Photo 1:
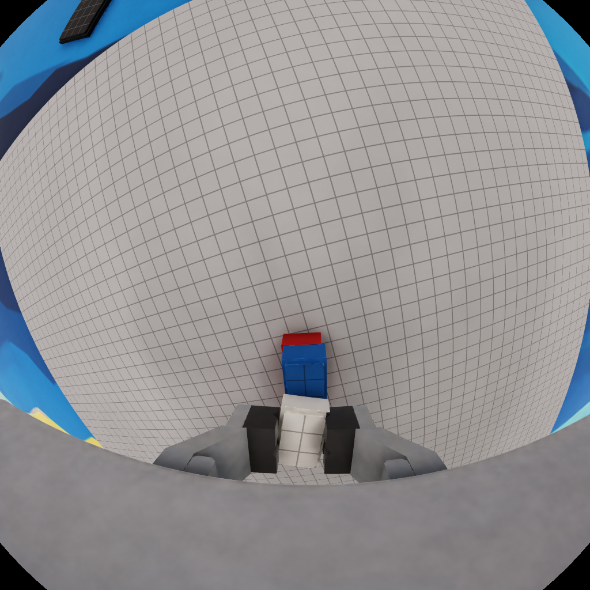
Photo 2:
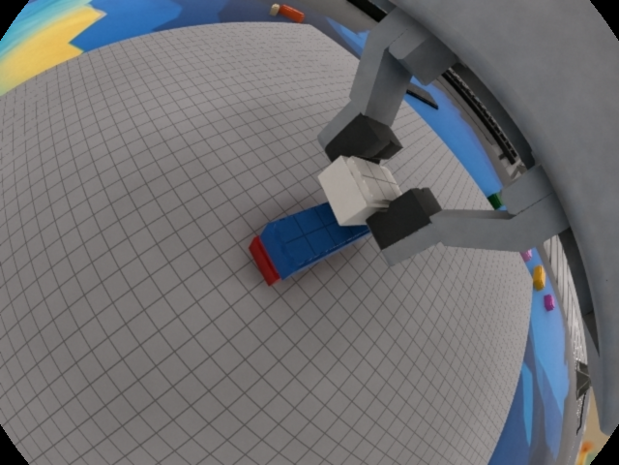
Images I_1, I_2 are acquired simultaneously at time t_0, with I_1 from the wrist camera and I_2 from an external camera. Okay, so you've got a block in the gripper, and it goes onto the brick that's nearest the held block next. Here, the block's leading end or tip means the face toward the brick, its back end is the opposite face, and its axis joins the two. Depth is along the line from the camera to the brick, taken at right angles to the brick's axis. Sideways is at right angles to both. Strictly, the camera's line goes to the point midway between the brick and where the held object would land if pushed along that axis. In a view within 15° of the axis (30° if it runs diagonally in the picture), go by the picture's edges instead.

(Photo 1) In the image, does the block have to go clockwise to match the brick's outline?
No.

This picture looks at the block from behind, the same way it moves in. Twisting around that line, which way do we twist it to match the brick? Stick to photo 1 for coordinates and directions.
Counterclockwise.

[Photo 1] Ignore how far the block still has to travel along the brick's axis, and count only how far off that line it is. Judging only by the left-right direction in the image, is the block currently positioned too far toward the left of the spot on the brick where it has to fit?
Yes

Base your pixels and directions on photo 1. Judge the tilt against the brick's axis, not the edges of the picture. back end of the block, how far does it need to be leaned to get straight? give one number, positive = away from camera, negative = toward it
+16.5°

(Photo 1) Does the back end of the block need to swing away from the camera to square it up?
Yes

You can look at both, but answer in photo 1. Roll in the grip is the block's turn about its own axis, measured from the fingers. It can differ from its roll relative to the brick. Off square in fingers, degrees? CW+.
+7.5°
